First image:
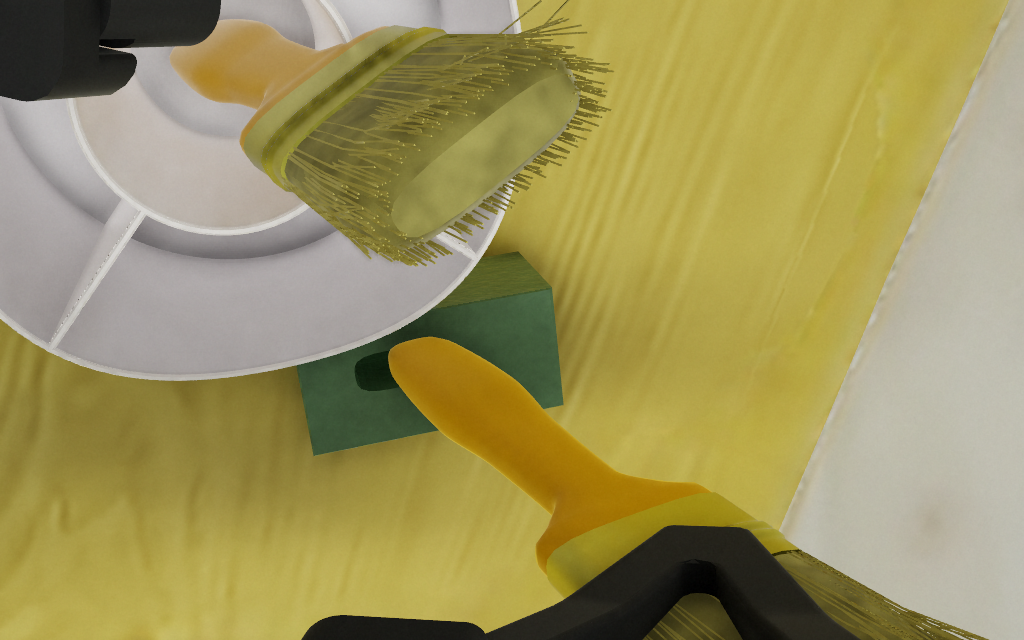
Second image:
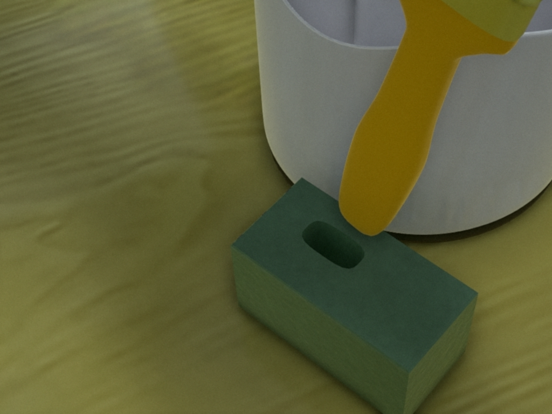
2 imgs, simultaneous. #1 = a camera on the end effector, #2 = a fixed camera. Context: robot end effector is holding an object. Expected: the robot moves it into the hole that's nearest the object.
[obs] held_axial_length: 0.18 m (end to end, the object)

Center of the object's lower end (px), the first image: (409, 348)
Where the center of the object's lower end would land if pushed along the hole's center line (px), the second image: (358, 235)
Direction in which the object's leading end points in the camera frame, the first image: [-0.43, -0.27, 0.86]
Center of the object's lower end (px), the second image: (358, 223)
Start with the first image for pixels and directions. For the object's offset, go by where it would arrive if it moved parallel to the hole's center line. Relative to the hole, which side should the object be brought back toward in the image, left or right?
Left
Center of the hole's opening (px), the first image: (395, 368)
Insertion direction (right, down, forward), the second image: [0.04, 0.59, 0.81]
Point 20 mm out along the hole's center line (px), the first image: (405, 396)
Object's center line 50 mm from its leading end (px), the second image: (392, 142)
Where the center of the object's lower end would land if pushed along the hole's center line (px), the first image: (406, 339)
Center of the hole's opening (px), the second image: (333, 244)
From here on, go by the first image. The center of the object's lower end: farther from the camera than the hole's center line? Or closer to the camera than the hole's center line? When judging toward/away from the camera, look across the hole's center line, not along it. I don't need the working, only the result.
Closer
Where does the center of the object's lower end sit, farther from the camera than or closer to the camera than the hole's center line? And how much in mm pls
Closer, 6.8 mm
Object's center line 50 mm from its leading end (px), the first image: (485, 411)
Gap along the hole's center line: 7.3 mm
